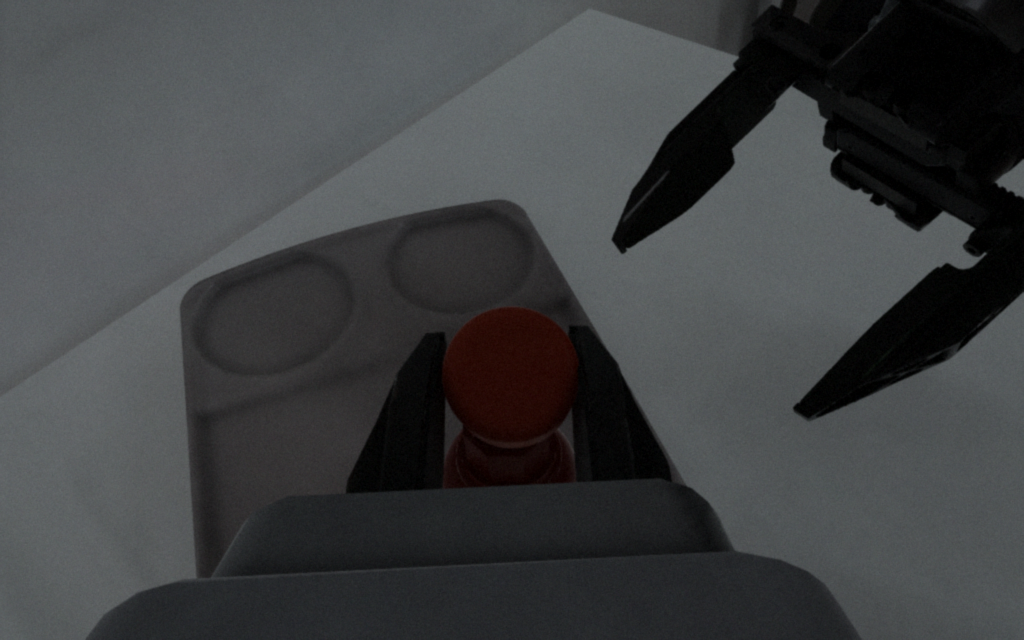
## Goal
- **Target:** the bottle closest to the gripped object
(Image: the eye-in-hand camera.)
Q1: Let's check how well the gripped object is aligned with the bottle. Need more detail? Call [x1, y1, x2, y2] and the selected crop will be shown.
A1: [380, 290, 630, 540]
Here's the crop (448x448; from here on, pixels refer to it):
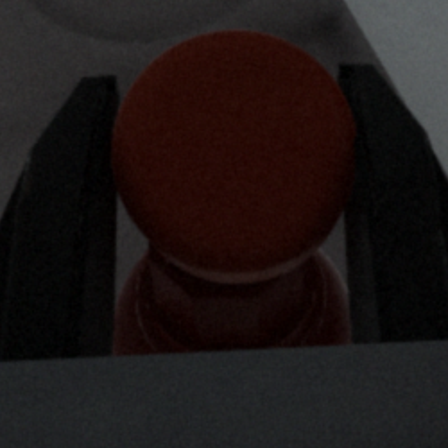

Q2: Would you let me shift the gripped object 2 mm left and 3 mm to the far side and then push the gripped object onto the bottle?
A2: Not yet. Tilt the gripped object's top 24 deg to the far side, pivoting on its leading end. Then make that move, and guide it straight on.
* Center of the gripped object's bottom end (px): (237, 171)
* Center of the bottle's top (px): (226, 227)
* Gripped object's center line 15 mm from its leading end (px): (234, 151)
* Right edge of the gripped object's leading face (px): (347, 163)
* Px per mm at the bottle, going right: 6.6
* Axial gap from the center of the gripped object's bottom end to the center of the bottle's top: 20 mm
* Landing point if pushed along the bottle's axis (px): (241, 243)
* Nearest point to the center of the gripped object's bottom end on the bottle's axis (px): (220, 154)
